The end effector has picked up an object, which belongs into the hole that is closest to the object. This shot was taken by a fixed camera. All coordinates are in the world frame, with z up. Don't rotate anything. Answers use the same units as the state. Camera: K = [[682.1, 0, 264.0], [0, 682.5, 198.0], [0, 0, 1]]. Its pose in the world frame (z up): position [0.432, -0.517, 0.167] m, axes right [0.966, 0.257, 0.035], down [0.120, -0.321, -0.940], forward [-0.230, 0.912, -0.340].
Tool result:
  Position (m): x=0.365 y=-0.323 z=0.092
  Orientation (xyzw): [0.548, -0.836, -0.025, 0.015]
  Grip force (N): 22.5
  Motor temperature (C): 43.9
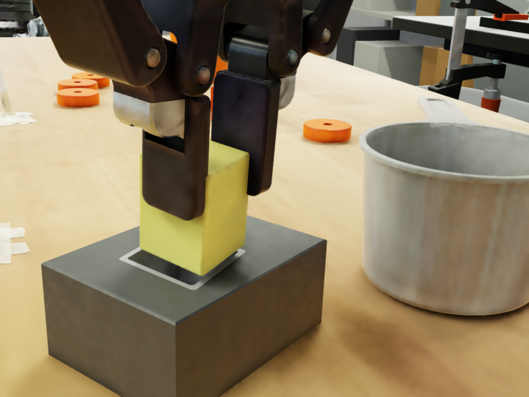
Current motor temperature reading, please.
43.9 C

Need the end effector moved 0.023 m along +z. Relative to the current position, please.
x=0.000 y=0.000 z=0.023
